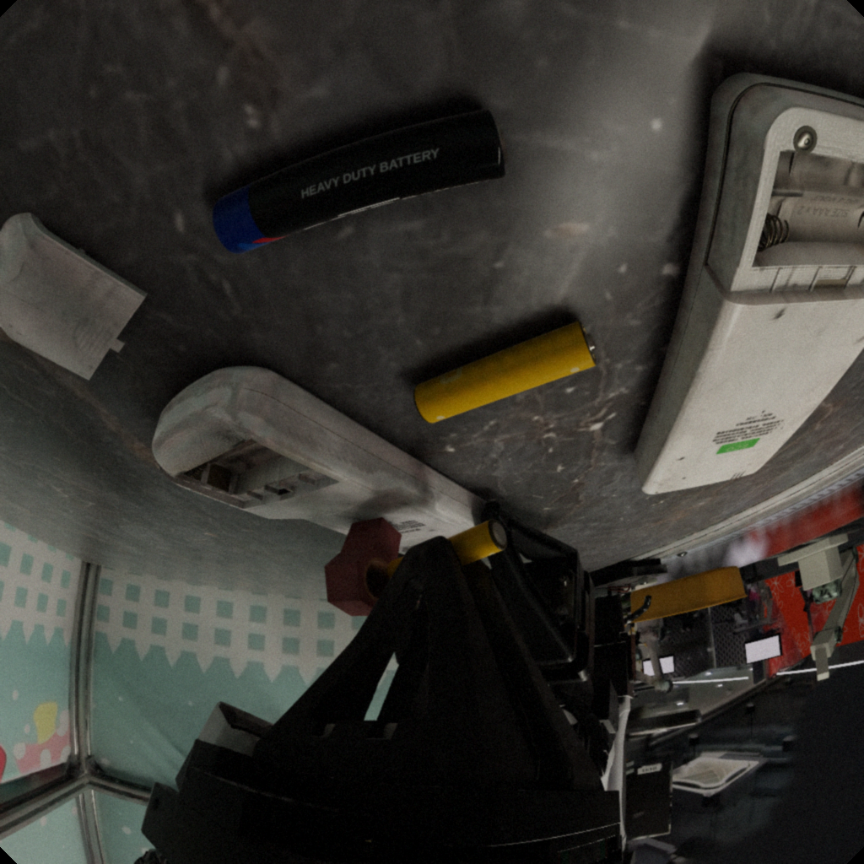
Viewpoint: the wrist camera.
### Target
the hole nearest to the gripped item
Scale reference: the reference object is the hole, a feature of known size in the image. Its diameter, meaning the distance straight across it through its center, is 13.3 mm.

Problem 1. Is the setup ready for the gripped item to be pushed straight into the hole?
No. Tilt the gripped item's back end 11° toward the bottom of the picture and 3° further from the camera, pivoting on its leading end. Move the gripped item 1.1 mm toward the bottom of the picture and 5.0 mm nearer to the camera. Then push it straight in.
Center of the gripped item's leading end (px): [394, 575]
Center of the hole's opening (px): [378, 579]
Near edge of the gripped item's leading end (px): [385, 576]
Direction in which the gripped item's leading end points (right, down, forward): [-0.78, 0.46, 0.43]
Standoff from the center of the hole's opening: 3.1 mm
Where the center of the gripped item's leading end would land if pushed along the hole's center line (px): [387, 575]
